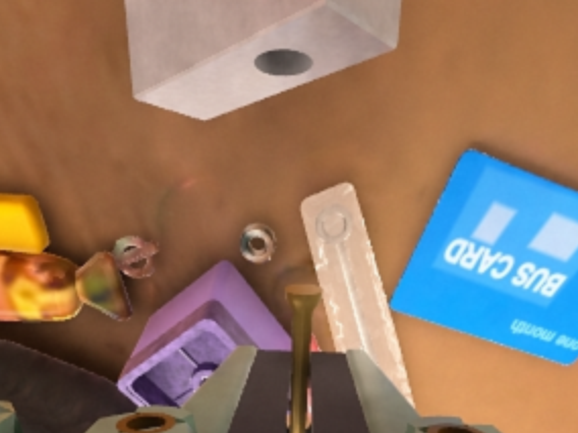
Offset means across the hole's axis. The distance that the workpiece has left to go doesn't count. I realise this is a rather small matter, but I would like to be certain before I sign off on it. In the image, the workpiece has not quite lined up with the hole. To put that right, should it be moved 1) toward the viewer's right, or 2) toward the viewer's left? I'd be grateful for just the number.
2
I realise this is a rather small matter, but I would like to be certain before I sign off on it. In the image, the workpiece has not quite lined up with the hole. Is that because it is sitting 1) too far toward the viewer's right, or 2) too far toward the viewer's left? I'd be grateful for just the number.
1
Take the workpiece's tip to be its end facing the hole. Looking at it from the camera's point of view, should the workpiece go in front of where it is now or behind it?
behind
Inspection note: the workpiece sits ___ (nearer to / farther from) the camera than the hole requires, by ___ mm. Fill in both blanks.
Nearer to, 3 mm
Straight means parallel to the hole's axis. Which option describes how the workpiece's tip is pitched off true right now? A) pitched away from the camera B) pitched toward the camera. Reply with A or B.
B
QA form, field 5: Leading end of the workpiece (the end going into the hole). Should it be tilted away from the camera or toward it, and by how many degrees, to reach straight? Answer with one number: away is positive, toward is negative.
16°
